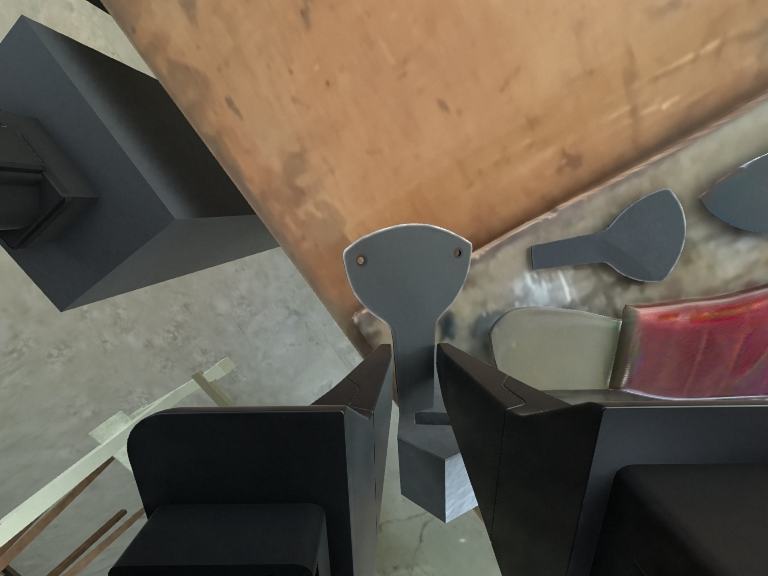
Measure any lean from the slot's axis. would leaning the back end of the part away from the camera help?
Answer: no
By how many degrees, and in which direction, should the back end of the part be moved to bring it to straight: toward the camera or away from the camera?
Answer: 5°, toward the camera
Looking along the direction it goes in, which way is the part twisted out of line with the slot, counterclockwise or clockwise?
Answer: It's twisted 23° counterclockwise out of line.
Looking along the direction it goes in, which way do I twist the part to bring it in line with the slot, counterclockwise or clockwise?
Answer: Twist it 23° clockwise.
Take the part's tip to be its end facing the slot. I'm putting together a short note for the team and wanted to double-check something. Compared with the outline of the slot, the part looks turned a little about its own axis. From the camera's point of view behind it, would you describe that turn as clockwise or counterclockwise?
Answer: Counterclockwise
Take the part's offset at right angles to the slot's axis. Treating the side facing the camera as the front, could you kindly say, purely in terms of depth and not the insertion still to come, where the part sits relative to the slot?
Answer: In front of it
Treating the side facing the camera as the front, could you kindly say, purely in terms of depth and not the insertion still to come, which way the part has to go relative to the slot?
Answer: Toward the back
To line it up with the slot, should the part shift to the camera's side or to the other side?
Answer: the other side
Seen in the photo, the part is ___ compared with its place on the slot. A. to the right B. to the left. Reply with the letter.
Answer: B
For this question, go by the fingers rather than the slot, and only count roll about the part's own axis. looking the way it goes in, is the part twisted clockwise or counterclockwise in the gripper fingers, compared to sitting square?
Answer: counterclockwise
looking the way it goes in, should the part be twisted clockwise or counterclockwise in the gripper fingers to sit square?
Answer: clockwise
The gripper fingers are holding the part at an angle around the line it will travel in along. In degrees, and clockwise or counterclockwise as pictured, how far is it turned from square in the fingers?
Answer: 16 degrees, counterclockwise
